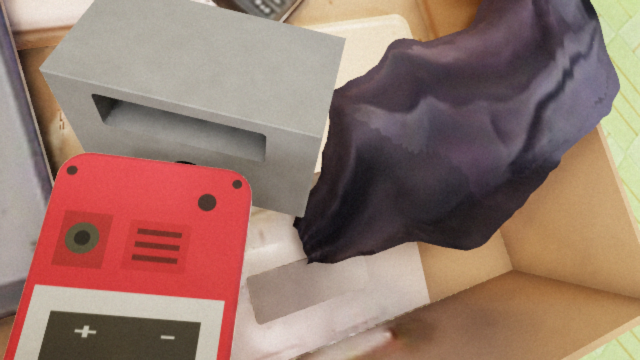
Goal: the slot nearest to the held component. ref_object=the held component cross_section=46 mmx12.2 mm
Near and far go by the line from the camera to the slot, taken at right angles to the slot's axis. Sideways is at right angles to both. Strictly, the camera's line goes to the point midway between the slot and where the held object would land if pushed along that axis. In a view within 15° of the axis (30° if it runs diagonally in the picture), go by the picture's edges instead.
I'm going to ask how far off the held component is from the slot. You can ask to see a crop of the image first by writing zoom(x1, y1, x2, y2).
zoom(0, 0, 360, 360)
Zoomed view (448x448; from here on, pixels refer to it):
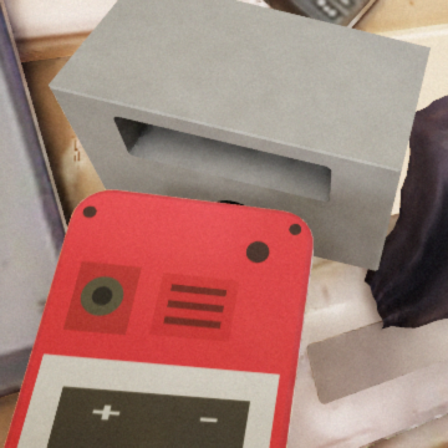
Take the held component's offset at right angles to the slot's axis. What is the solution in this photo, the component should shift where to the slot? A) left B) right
A
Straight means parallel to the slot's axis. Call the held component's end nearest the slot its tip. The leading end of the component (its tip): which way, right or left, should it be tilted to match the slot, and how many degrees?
Right, 12.7°
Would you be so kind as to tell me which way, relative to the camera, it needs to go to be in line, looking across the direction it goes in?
Toward the camera
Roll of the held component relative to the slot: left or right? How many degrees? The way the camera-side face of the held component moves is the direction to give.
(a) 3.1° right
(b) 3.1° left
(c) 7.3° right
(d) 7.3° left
a
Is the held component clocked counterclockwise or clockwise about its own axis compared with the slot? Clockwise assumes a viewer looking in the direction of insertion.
Clockwise
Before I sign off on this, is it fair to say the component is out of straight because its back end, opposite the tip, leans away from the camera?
Yes
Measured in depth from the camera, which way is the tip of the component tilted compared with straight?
Toward the camera
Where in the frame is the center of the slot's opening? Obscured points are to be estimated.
(226, 161)
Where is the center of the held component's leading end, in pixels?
(206, 208)
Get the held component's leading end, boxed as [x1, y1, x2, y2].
[93, 184, 304, 229]
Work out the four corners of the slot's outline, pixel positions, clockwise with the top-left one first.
(111, 115), (331, 167), (329, 202), (129, 155)
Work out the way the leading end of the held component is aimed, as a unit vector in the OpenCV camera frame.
[0.08, -0.95, 0.32]
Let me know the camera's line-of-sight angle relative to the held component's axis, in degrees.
72.7°
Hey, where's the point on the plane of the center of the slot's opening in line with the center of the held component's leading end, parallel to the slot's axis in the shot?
(227, 166)
